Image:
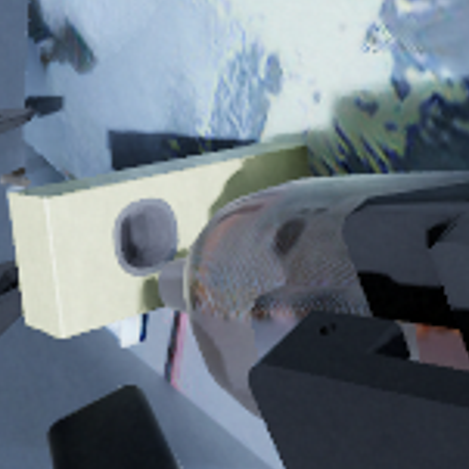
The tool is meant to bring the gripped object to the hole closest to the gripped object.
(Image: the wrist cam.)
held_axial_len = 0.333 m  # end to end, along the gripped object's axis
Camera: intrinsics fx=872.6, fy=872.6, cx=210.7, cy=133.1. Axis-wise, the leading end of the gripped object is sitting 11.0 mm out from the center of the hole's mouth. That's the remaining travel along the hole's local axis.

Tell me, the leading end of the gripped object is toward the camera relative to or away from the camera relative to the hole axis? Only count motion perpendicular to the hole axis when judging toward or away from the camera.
Away
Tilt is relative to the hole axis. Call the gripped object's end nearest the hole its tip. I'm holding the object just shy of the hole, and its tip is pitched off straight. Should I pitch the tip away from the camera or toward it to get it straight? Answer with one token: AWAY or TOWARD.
AWAY
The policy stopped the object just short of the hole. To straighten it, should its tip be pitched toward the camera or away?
Its tip should be pitched away from the camera.
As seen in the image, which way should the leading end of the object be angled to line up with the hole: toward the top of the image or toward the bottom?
top
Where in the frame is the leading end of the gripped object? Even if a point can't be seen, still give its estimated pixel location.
(177, 283)
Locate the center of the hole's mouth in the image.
(146, 236)
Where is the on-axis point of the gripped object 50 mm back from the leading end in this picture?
(290, 290)
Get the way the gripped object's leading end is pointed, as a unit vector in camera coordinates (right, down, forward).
[-0.68, 0.09, 0.73]
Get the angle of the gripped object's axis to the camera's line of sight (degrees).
41 deg
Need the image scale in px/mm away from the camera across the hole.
2.5
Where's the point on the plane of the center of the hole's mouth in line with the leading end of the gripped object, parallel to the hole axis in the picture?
(158, 279)
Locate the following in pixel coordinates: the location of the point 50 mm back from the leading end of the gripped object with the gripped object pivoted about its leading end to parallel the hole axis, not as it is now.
(277, 310)
